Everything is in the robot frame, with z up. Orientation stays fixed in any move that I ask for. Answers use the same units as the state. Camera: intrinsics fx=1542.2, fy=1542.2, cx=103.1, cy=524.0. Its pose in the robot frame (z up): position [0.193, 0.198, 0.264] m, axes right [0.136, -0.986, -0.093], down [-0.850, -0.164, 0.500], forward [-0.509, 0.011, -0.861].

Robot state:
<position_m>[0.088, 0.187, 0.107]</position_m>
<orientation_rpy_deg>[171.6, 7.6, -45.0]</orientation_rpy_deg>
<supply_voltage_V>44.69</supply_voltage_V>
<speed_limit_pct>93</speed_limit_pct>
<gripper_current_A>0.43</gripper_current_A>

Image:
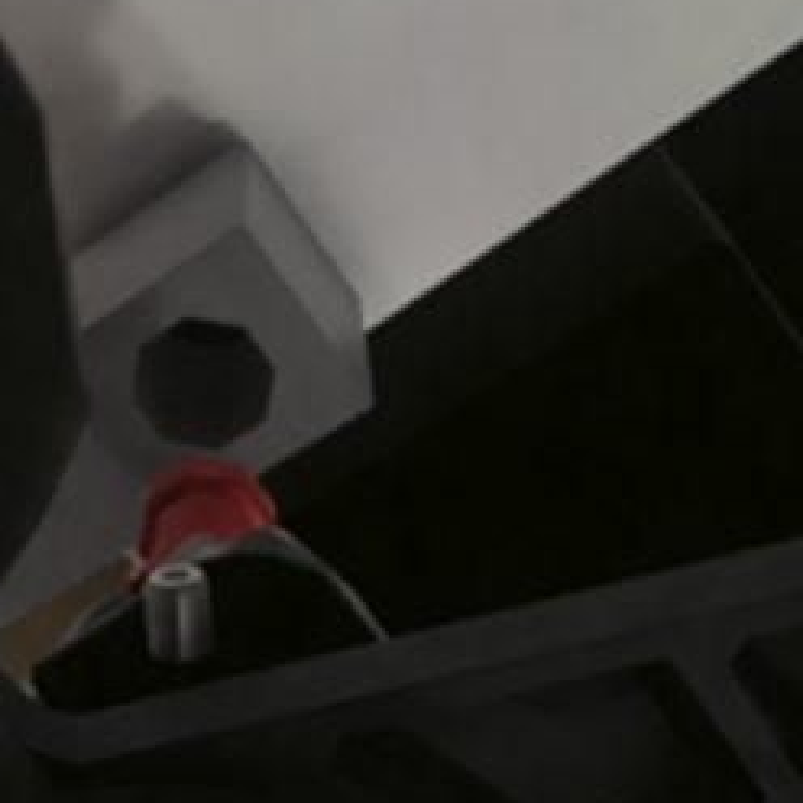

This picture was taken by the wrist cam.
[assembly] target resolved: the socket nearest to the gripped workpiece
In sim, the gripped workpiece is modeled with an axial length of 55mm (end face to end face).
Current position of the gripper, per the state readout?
[0.088, 0.187, 0.107]
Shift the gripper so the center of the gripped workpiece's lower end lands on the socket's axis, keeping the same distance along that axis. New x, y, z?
[0.100, 0.190, 0.107]
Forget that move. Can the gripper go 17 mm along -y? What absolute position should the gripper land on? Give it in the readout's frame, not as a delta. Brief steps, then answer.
Now at [0.088, 0.187, 0.107]
Move by [0.000, -0.017, 0.000]
x: 0.088 + 0.000 = 0.088
y: 0.187 - 0.017 = 0.170
z: 0.107 + 0.000 = 0.107
=> [0.088, 0.170, 0.107]
